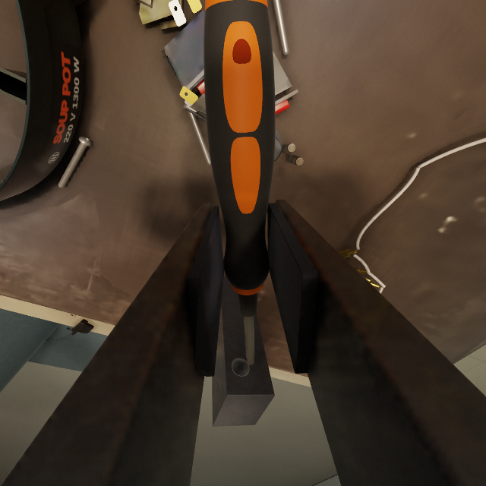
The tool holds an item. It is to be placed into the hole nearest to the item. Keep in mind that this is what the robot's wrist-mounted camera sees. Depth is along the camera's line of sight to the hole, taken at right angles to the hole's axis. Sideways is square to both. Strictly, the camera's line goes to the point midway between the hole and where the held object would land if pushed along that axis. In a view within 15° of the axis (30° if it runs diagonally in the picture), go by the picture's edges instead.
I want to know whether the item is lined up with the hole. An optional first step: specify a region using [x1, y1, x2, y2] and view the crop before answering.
[210, 300, 310, 400]
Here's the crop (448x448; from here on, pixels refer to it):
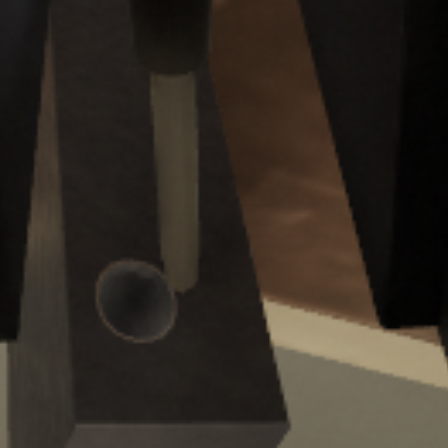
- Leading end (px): (181, 288)
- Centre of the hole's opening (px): (136, 299)
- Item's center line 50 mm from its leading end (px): (170, 24)
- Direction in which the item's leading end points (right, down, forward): [0.04, 0.85, 0.52]
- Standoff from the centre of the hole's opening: 4.1 mm
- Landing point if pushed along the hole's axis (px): (173, 305)
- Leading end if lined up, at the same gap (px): (144, 282)
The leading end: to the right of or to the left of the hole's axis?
Right
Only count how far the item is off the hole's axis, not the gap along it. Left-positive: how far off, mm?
-4.7 mm
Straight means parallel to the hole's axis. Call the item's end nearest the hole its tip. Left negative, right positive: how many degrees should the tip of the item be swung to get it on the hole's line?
-16°
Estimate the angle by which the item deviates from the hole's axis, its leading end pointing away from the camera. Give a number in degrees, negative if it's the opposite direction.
+9
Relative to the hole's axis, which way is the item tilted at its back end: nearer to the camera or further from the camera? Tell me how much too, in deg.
Nearer, 9°
